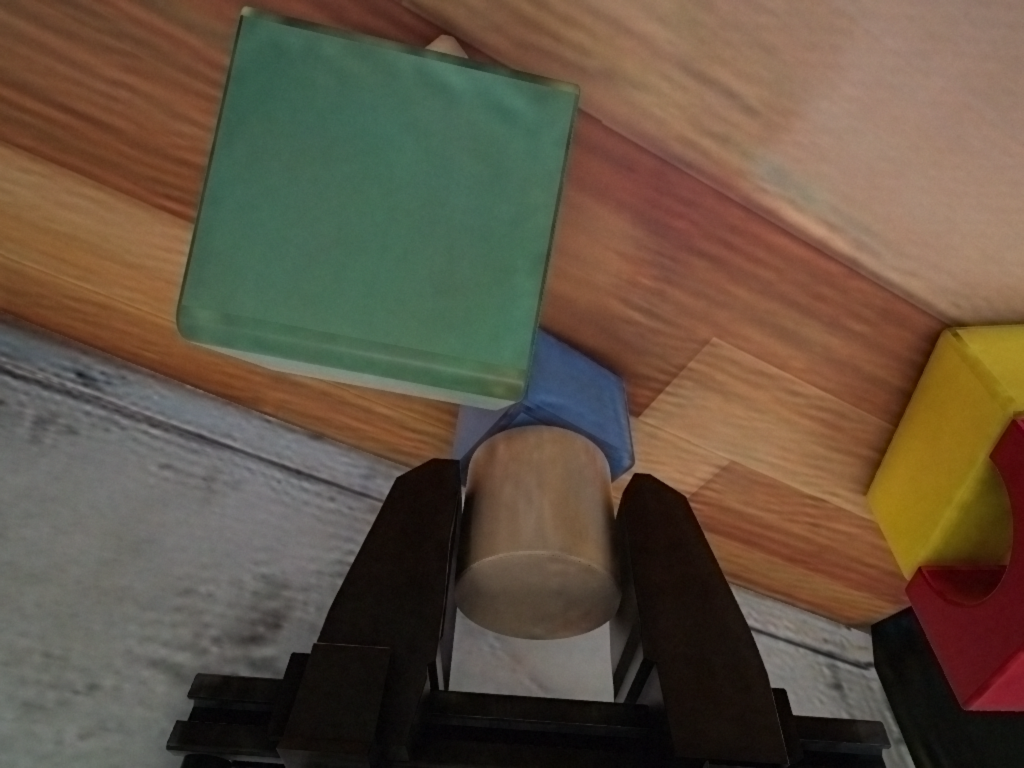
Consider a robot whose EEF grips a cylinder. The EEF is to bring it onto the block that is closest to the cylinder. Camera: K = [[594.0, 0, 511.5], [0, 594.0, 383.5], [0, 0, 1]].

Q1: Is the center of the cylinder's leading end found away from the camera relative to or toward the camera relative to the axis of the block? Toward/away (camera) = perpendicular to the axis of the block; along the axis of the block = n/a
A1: toward
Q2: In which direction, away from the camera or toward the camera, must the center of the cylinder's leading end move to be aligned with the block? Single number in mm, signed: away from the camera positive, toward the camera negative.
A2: 2
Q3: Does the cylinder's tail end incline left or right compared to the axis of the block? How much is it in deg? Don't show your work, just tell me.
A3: right, 0.2°
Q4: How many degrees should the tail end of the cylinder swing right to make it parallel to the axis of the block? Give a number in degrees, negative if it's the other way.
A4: -0.2
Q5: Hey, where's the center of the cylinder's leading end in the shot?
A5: [538, 473]
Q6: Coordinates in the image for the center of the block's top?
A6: [539, 473]
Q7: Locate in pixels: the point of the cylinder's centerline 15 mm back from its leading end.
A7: [537, 533]
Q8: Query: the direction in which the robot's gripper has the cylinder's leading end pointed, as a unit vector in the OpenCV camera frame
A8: [0.05, -0.66, 0.75]
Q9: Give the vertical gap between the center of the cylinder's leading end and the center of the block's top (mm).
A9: 2 mm
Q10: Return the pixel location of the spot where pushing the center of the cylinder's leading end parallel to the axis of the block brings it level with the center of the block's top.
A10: [539, 466]
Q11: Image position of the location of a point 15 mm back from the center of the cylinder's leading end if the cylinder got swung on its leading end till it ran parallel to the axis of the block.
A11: [537, 533]
